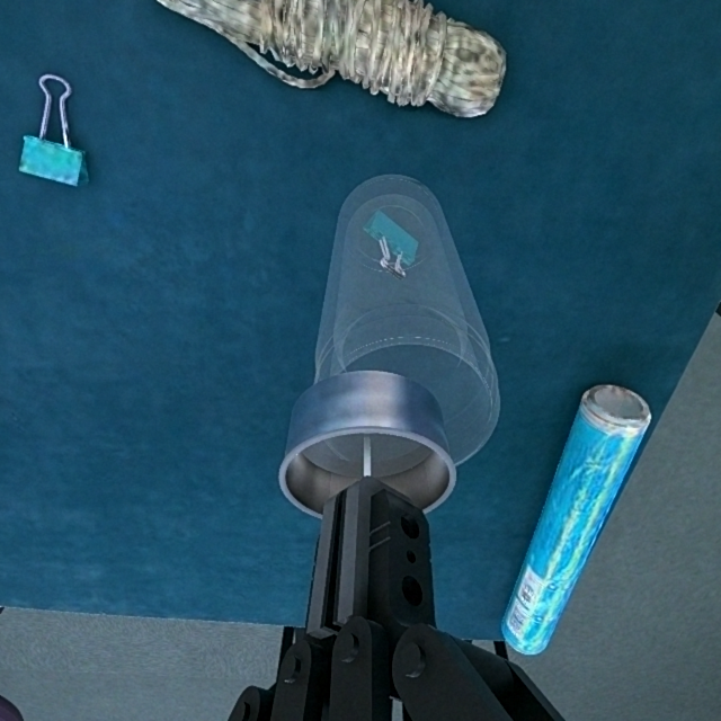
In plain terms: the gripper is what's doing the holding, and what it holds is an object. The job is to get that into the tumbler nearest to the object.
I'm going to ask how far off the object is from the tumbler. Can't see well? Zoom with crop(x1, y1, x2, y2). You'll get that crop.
crop(160, 190, 560, 590)
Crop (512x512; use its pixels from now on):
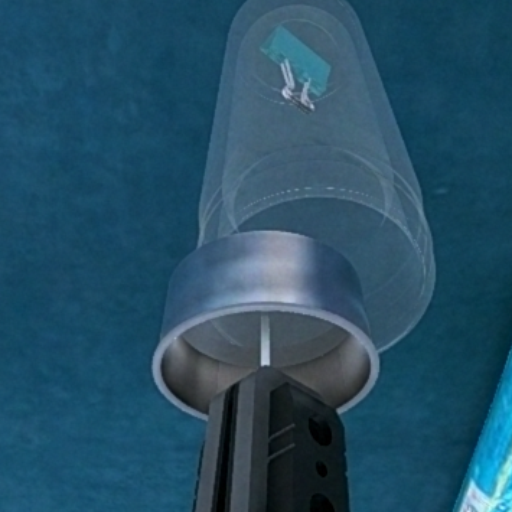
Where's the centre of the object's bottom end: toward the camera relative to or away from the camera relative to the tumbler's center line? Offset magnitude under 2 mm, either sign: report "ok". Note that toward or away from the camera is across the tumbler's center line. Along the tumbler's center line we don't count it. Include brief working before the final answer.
Leading end at (264, 297), tumbler at (315, 287)
Gap along the axis ≈ 8.2 mm
Pushed straight in, it lands at (265, 276)
Its miss has a component of 12.2 px toward the camera
Scale that way ≈ 3.03 px/mm
Offset = 12.2 / 3.03 = 4.0 mm
Answer: toward
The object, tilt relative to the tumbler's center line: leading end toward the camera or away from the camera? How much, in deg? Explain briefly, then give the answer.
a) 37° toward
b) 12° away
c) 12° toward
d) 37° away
If it were straight, the object would be seen about 40° from end-on
It's seen about 52° from end-on
Its tail end leans 52 - 40 = 12° away from the camera, so its leading end points toward the camera
Answer: c
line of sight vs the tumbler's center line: 40°
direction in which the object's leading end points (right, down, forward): [0.00, -0.70, 0.71]
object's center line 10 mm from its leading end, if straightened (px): (264, 325)
